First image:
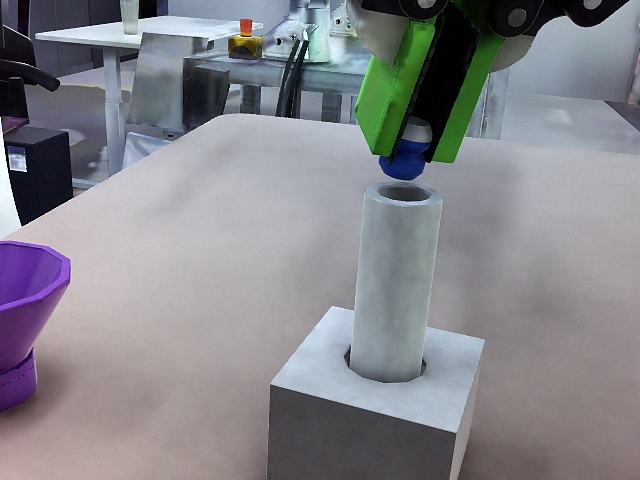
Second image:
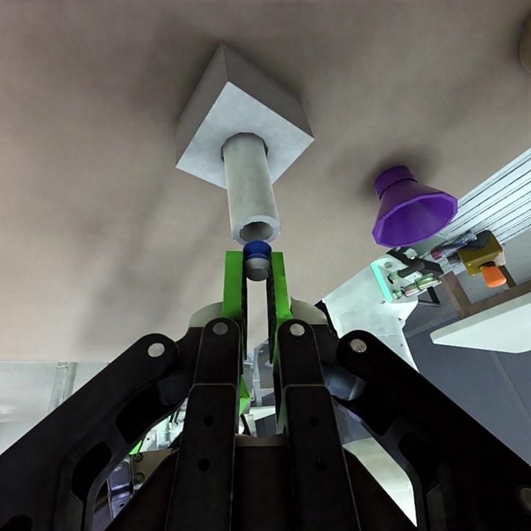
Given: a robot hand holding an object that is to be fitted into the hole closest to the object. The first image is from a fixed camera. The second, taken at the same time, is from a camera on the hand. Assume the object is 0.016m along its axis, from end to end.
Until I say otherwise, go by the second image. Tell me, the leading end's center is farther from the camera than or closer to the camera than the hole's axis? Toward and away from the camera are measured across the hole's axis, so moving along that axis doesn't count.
Farther
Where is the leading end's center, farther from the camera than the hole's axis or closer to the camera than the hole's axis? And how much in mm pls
Farther, 5.1 mm
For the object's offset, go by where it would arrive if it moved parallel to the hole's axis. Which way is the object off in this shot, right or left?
It's off to the left.
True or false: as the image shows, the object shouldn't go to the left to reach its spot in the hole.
True
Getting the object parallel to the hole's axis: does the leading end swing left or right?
Left
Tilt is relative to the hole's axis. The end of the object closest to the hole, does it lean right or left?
It leans right.
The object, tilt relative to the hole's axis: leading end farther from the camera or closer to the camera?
Farther
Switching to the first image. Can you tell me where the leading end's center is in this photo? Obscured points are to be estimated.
[398, 174]
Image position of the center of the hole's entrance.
[403, 192]
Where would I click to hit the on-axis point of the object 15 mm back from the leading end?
[412, 123]
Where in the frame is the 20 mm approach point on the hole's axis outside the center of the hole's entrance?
[411, 122]
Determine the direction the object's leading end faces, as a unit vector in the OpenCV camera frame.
[-0.20, 0.88, 0.42]
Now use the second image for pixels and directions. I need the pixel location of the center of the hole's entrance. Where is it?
[256, 232]
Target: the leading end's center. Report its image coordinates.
[257, 246]
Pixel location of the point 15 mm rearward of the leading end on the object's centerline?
[257, 273]
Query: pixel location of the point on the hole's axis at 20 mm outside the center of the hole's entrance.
[262, 270]
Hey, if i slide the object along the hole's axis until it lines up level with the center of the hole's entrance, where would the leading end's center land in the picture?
[256, 239]
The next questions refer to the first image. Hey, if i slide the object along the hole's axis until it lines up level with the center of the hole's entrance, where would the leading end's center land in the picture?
[397, 187]
